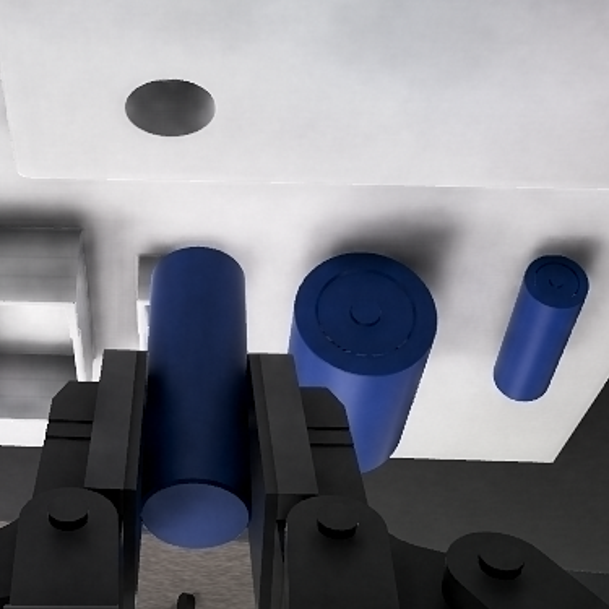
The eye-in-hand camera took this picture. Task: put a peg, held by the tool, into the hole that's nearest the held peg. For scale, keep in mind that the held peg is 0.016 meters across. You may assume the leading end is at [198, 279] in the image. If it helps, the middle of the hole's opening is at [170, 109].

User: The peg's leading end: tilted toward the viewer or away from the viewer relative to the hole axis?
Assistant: Away

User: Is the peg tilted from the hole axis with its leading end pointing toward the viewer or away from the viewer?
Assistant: Away
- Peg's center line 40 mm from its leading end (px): [195, 466]
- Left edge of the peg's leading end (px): [151, 278]
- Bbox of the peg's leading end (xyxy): [151, 244, 245, 313]
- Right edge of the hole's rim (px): [215, 109]
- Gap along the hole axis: 36.9 mm
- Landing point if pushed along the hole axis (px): [200, 110]
